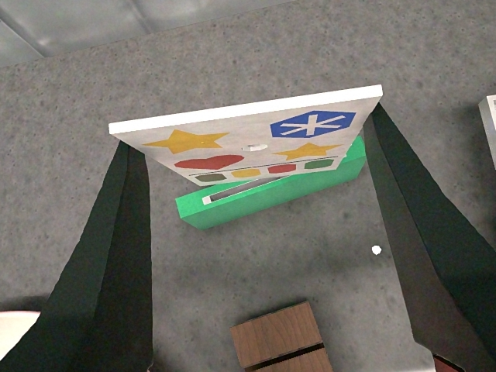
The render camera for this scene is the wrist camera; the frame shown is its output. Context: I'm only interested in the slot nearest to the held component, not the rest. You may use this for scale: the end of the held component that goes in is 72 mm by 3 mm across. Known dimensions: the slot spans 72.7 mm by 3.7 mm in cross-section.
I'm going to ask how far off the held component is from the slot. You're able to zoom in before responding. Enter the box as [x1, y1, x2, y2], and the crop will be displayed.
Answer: [180, 10, 430, 260]
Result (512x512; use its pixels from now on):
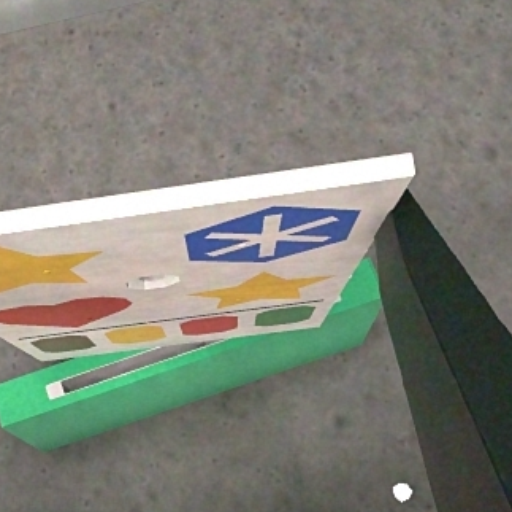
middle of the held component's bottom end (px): (177, 338)
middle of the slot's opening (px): (192, 343)
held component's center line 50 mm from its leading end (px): (161, 296)
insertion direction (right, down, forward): [0.13, 0.25, 0.96]
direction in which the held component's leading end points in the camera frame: [0.11, 0.14, 0.98]
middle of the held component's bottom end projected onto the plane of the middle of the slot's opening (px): (179, 346)
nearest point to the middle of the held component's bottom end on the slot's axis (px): (190, 336)
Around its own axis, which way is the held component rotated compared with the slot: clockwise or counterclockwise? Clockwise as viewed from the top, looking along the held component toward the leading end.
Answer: clockwise
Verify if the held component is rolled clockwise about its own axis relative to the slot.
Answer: yes
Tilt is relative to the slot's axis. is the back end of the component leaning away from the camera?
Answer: no
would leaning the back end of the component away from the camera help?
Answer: yes
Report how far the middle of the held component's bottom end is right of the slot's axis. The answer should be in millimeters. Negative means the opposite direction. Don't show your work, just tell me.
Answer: -3
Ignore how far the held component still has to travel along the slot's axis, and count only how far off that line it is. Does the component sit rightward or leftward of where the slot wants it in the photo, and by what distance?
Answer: Leftward, 3 mm
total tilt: 6.7 degrees
